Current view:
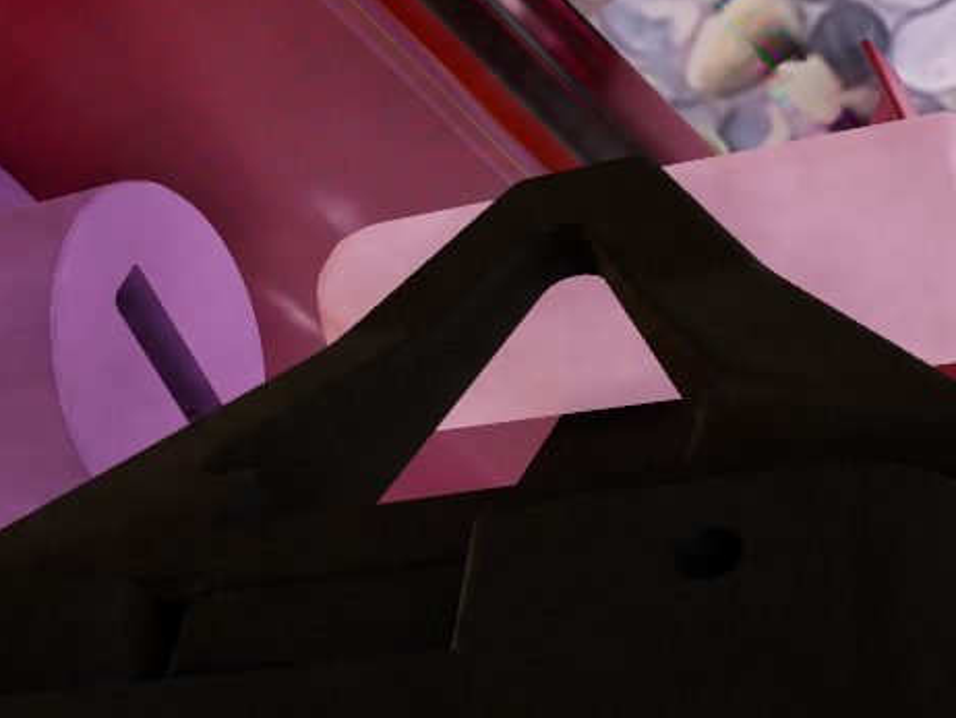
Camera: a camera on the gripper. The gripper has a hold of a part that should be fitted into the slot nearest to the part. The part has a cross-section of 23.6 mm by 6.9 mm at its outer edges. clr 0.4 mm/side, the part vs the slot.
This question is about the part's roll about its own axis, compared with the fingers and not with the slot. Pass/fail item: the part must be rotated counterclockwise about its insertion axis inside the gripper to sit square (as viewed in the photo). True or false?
True
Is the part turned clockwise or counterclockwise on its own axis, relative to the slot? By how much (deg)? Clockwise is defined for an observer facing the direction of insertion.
clockwise, 7°
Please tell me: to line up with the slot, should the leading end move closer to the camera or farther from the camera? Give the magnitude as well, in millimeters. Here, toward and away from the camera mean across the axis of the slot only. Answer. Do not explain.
farther, 7.7 mm
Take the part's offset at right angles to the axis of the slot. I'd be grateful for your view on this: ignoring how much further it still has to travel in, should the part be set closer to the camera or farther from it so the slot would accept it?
farther
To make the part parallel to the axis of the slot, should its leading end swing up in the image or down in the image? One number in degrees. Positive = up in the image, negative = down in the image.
-1
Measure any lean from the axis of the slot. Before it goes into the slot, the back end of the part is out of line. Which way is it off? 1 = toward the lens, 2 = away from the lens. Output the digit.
2
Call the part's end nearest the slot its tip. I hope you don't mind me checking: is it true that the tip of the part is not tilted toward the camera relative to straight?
No
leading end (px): [335, 341]
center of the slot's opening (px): [171, 356]
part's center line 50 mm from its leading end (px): [798, 265]
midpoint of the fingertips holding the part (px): [618, 282]
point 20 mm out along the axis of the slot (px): [309, 331]
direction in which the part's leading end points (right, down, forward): [-0.89, 0.16, 0.44]
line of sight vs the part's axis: 66°
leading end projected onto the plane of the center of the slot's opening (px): [137, 376]
